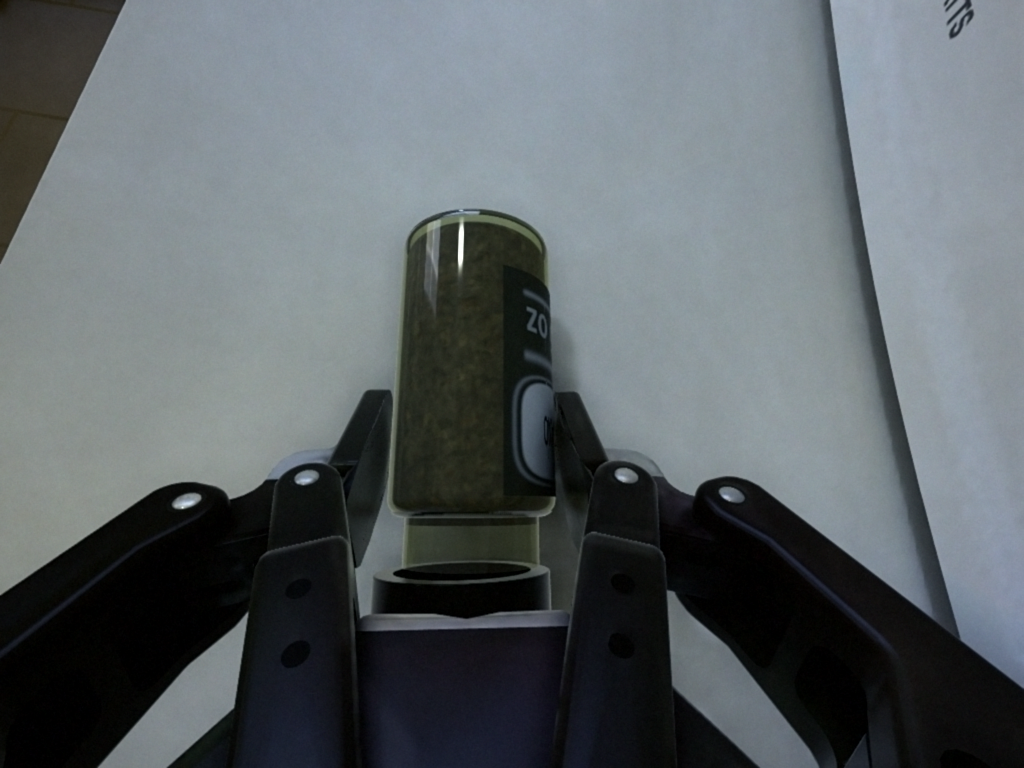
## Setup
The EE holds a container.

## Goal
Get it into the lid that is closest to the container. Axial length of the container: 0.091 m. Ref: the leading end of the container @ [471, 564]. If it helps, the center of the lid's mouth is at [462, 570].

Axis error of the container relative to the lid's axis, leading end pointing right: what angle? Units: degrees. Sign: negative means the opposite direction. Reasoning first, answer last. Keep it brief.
Leading end at [471, 564]
50 mm back along its center line: [474, 375]
If it were straight, that would be at [472, 375]
The difference has a component of 2.1 px right
At about 3.55 px/mm, that's 2.1 / 3.55 = 0.6 mm
Its tail end leans asin(0.6 / 50) = 1° that way, so its leading end points left
Final answer: -1

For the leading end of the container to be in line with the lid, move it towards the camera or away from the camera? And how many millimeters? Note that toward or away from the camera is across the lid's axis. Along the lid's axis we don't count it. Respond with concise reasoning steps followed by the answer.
Leading end at [471, 564], lid at [462, 570]
Gap along the axis ≈ 1.5 mm
Pushed straight in, it lands at [471, 570]
Its miss has a component of 0.9 px towards the camera
Scale that way ≈ 0.51 px/mm
Offset = 0.9 / 0.51 = 1.8 mm
Final answer: away, 1.8 mm
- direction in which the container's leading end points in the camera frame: [0.01, 0.96, -0.26]
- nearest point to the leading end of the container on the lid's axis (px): [462, 564]
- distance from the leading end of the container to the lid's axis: 2.7 mm
